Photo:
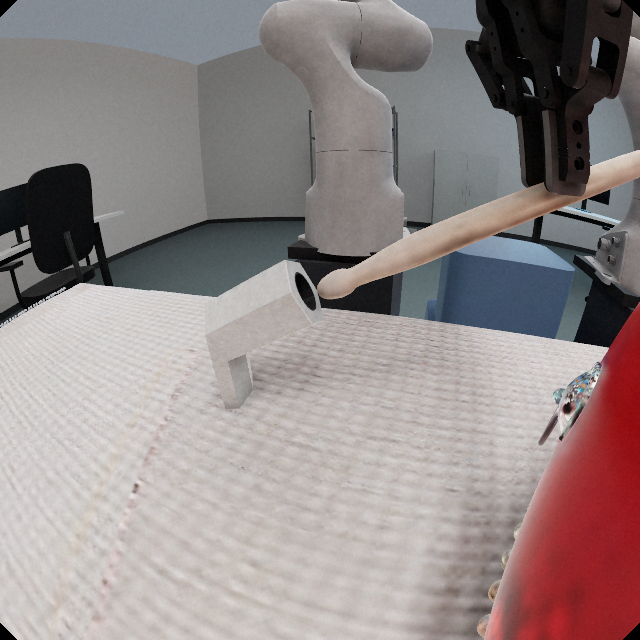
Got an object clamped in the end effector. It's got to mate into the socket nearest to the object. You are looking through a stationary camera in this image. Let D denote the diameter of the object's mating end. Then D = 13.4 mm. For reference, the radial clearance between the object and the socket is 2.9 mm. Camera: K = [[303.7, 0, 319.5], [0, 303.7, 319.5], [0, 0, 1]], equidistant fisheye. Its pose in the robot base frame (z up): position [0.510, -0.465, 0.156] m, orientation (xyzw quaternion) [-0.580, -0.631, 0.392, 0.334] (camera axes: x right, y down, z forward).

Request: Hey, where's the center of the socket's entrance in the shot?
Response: (305, 291)
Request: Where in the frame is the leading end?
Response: (318, 292)
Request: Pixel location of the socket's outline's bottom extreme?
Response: (314, 309)
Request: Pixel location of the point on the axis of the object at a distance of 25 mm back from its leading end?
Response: (366, 271)
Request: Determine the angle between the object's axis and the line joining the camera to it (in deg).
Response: 75
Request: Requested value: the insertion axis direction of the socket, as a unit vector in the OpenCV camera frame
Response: [-0.87, 0.38, 0.31]
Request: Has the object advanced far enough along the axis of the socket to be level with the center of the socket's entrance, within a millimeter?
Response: no
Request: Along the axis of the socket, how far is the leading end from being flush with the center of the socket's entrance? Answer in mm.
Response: 5.2 mm
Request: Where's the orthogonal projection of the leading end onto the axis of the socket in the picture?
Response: (315, 286)
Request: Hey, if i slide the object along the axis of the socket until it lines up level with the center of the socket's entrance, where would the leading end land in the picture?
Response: (309, 297)
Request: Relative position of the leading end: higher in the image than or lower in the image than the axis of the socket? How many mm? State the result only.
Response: 3.2 mm lower
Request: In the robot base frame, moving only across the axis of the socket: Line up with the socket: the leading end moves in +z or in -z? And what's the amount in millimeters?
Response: 2.9 mm +z
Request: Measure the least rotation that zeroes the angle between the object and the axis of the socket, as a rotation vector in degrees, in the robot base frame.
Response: [1, 0, -1]
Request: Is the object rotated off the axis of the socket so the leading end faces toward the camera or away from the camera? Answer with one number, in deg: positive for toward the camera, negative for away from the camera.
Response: +1
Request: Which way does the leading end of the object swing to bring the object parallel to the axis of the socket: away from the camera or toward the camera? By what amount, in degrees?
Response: 1° away
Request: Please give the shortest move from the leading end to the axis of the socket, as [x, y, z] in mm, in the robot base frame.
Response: [-0.3, -1.5, 2.9]
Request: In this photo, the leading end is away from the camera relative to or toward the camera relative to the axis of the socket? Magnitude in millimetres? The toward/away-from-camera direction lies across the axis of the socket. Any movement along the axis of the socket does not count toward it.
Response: 0.7 mm away
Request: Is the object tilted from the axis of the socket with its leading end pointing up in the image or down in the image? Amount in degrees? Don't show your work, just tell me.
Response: 1° up
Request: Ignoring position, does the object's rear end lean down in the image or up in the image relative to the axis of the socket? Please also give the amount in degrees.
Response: 1° down
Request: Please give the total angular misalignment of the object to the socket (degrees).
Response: 2
